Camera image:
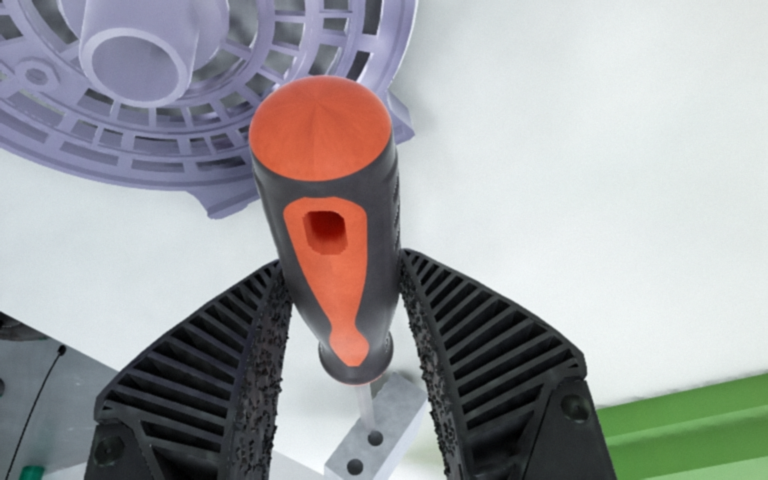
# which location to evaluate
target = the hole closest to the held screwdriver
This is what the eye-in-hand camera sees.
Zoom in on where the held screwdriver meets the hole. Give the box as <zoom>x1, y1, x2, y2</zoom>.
<zoom>330, 380, 430, 480</zoom>
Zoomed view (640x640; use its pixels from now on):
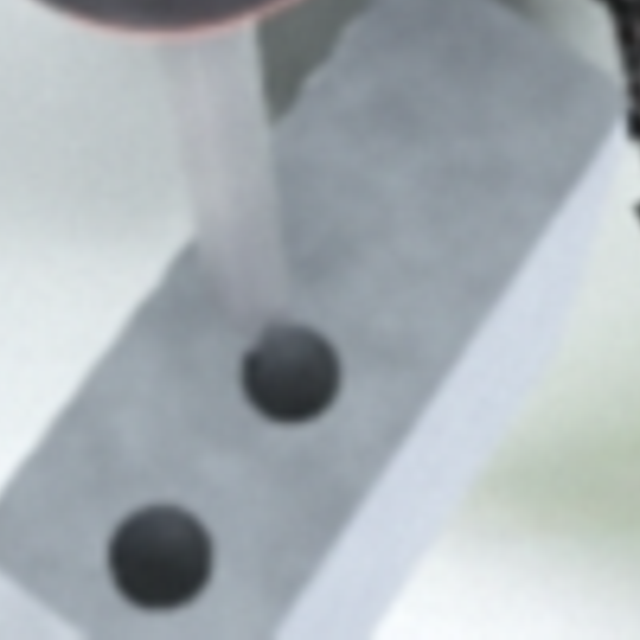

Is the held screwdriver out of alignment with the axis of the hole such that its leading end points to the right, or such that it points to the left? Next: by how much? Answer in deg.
Right, 5°

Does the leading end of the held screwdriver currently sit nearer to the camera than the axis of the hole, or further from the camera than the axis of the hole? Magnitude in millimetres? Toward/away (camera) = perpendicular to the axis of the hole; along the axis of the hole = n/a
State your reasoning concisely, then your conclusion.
Leading end at [254, 331], hole at [290, 373]
Gap along the axis ≈ 8.0 mm
Pushed straight in, it lands at [247, 374]
Its miss has a component of 8.6 px nearer to the camera
Scale that way ≈ 13.31 px/mm
Offset = 8.6 / 13.31 = 0.6 mm
Answer: Nearer, 0.6 mm

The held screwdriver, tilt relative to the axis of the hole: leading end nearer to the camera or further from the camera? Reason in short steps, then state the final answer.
Leading end at [254, 331]
50 mm back along its center line: [219, 109]
If it were straight, that would be at [303, 5]
The difference has a component of 111.6 px nearer to the camera
At about 15.19 px/mm, that's 111.6 / 15.19 = 7.3 mm
Its rear end leans asin(7.3 / 50) = 8° that way, so its leading end points further from the camera
Answer: Further
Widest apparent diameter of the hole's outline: 102 px
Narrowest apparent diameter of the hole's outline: 98 px
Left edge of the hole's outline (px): [240, 364]
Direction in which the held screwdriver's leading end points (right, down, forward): [0.02, 0.57, 0.82]
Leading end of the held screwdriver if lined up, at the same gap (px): [298, 330]
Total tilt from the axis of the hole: 10°
